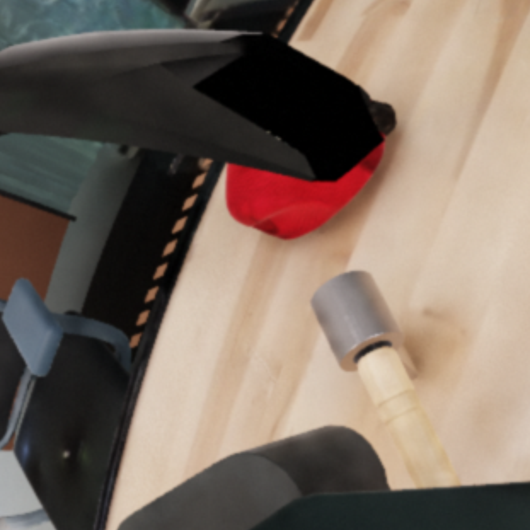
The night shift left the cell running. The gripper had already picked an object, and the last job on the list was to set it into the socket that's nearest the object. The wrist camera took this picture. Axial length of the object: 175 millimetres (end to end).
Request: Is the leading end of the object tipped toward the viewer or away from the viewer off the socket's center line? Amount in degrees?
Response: Toward, 11°
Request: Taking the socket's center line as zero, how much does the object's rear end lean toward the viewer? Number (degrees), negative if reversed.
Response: -11
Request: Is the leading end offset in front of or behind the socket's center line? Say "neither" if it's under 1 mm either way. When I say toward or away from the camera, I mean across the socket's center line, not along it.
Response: In front
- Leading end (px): (372, 352)
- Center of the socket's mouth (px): (372, 352)
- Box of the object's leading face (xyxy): [356, 343, 389, 361]
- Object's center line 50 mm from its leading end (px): (430, 467)
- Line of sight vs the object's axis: 80°
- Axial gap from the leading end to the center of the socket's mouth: 5 mm
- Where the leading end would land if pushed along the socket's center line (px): (367, 342)
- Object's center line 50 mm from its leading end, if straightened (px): (430, 466)
